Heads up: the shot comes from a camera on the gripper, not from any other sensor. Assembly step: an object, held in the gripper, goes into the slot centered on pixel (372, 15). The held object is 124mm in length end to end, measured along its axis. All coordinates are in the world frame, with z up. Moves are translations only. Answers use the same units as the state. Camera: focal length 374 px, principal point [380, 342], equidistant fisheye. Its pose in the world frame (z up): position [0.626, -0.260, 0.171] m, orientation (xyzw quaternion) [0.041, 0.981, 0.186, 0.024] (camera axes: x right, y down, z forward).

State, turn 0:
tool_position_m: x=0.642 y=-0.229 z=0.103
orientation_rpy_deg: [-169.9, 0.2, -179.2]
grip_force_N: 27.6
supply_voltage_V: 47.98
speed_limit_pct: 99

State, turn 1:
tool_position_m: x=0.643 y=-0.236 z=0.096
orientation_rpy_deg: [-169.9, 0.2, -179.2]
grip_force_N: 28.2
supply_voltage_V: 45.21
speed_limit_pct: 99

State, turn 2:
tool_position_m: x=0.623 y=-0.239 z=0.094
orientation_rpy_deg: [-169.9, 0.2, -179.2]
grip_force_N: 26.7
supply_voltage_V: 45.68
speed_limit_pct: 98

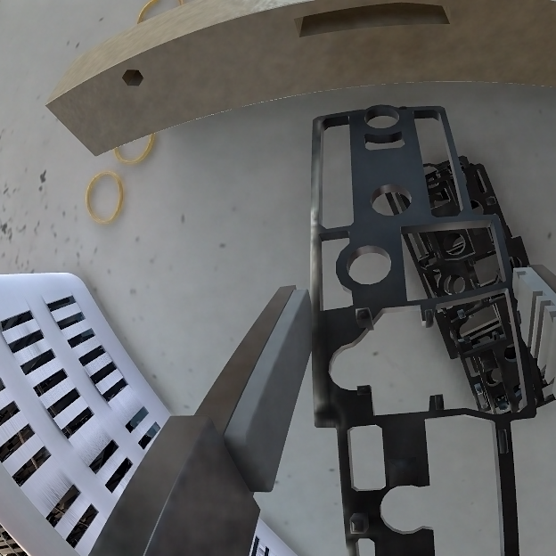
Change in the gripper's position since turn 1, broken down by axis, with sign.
x=-0.020 y=-0.003 z=-0.002
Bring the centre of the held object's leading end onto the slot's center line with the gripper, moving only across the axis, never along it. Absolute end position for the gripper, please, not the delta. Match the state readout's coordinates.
x=0.621 y=-0.254 z=0.116
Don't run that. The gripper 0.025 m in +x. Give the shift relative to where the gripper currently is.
x=0.025 y=0.000 z=0.000
